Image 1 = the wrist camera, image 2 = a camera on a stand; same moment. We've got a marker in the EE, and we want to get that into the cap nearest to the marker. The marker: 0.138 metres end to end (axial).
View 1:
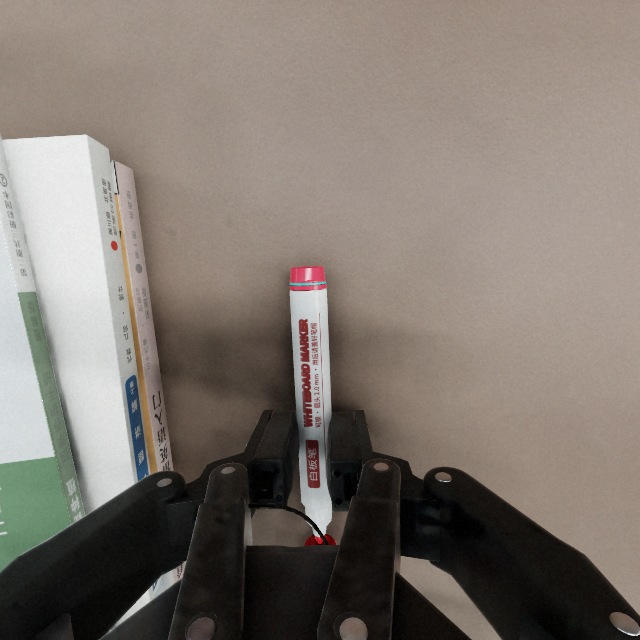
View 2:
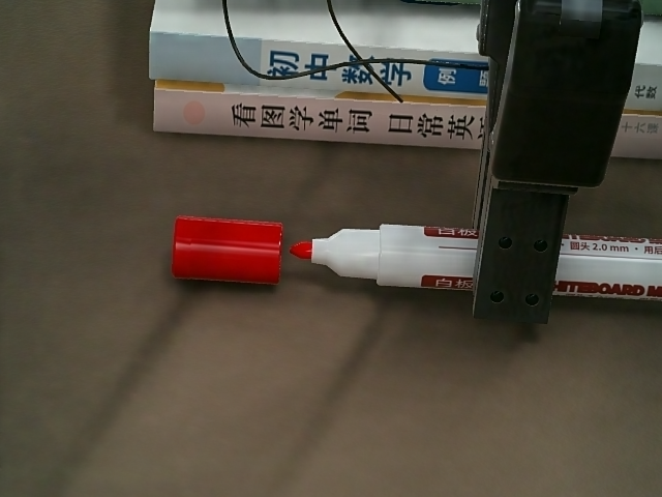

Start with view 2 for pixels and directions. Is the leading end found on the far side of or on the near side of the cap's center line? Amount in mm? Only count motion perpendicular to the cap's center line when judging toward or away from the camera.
1.0 mm to the near side
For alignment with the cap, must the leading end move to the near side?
No
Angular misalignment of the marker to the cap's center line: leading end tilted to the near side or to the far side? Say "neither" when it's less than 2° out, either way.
neither
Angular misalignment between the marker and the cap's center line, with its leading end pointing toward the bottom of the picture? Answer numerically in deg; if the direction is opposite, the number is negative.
+0.6
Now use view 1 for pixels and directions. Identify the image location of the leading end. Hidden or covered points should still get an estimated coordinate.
(320, 542)
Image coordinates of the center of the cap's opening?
(320, 544)
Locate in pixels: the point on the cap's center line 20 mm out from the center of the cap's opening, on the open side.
(318, 508)
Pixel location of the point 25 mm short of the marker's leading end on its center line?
(317, 497)
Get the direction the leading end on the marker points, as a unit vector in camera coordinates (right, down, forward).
[0.04, 0.98, 0.17]
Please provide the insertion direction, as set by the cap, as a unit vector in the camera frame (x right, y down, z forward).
[0.04, 0.99, 0.15]
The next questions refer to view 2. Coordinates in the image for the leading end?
(290, 249)
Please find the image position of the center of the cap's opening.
(280, 253)
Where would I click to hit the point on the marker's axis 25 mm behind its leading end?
(382, 254)
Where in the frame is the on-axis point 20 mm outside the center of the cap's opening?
(354, 258)
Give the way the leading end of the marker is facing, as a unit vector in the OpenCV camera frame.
[-1.00, -0.05, -0.01]
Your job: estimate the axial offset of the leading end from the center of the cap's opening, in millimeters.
2.4
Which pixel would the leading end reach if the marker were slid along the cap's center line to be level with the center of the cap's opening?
(281, 249)
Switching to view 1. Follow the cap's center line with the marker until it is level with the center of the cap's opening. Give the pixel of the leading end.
(320, 547)
